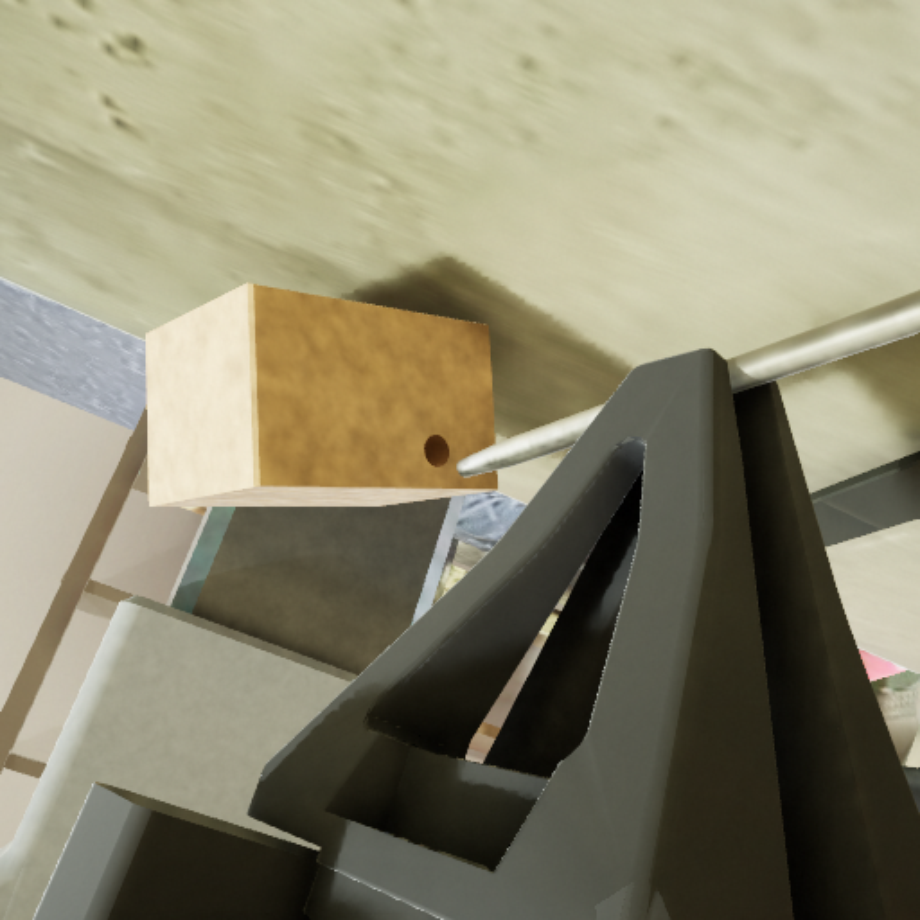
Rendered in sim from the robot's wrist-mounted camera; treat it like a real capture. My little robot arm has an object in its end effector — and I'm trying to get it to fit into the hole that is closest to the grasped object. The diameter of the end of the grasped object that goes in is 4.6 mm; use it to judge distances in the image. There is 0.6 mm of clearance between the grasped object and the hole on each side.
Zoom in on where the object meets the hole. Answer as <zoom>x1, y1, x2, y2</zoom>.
<zoom>400, 340, 650, 590</zoom>
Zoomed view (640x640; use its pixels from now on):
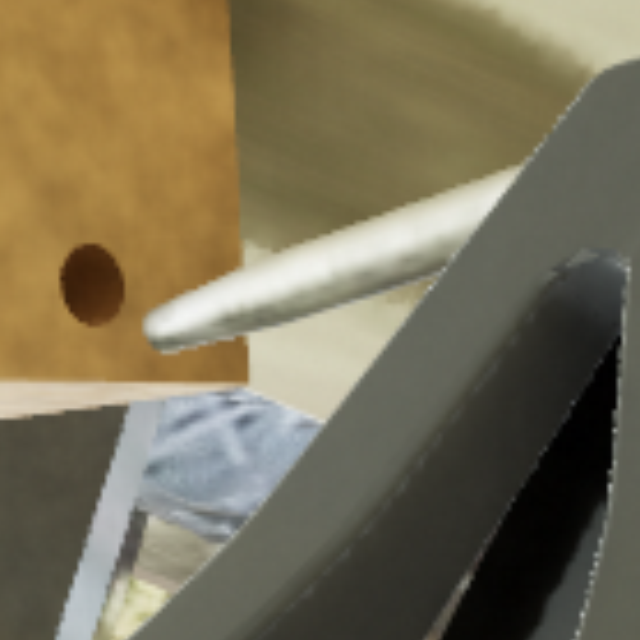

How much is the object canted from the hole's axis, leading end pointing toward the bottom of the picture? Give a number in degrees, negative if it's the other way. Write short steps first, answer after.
Leading end at (161, 330)
20 mm back along its center line: (364, 260)
If it were straight, that would be at (375, 295)
The difference has a component of 36.8 px toward the top of the picture
At about 15.92 px/mm, that's 36.8 / 15.92 = 2.3 mm
Its tail end leans asin(2.3 / 20) = 7° that way, so its leading end points toward the bottom of the picture
Answer: 7

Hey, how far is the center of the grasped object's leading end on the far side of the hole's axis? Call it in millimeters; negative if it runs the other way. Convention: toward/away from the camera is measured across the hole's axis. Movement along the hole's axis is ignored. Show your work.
Leading end at (161, 330), hole at (92, 285)
Gap along the axis ≈ 1.9 mm
Pushed straight in, it lands at (143, 333)
Its miss has a component of 42.0 px to the far side
Scale that way ≈ 10.83 px/mm
Offset = 42.0 / 10.83 = 3.9 mm
Answer: 3.9

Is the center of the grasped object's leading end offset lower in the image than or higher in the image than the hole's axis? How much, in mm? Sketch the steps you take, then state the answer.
Leading end at (161, 330), hole at (92, 285)
Gap along the axis ≈ 1.9 mm
Pushed straight in, it lands at (143, 333)
Its miss has a component of 56.2 px toward the bottom of the picture
Scale that way ≈ 14.51 px/mm
Offset = 56.2 / 14.51 = 3.9 mm
Answer: 3.9 mm lower

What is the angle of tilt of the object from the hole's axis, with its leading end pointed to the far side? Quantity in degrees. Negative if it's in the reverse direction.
1

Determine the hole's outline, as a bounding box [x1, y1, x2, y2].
[60, 243, 124, 326]

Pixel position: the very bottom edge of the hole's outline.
(100, 326)

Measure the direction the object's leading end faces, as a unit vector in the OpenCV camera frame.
[-0.63, 0.23, 0.74]
